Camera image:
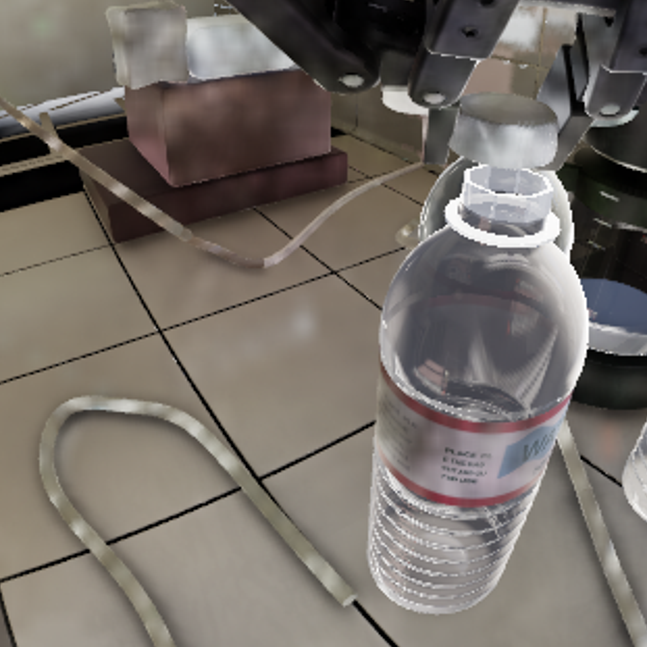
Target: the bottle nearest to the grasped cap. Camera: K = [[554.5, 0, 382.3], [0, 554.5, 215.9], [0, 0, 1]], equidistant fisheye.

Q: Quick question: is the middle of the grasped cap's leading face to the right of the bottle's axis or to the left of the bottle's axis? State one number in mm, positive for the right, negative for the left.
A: -3
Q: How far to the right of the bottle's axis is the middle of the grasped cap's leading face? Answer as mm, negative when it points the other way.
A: -3
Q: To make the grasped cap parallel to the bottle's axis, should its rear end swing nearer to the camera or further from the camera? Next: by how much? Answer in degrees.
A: Further, 4 degrees
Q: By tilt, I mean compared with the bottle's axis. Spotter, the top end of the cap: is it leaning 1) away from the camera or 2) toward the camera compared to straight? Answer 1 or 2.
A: 2
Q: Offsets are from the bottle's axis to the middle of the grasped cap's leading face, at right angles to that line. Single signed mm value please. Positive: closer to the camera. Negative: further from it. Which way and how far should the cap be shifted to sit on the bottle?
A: 8
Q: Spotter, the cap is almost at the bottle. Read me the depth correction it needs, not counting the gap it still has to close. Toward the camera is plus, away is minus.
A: +8 mm
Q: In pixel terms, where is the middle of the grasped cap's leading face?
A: (501, 146)
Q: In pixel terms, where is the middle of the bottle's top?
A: (508, 179)
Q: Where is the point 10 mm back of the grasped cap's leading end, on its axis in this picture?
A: (505, 112)
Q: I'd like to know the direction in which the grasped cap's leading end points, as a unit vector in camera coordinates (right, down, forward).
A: [-0.03, 0.86, 0.50]
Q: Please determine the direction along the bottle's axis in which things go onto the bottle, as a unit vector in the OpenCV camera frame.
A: [-0.05, 0.90, 0.44]
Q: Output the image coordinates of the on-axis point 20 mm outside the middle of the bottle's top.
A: (518, 106)
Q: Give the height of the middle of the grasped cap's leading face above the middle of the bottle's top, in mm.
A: 6 mm
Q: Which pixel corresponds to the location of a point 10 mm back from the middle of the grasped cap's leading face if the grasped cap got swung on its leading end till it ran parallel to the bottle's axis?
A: (505, 111)
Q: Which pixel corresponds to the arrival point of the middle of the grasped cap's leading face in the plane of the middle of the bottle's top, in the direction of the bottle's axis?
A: (498, 167)
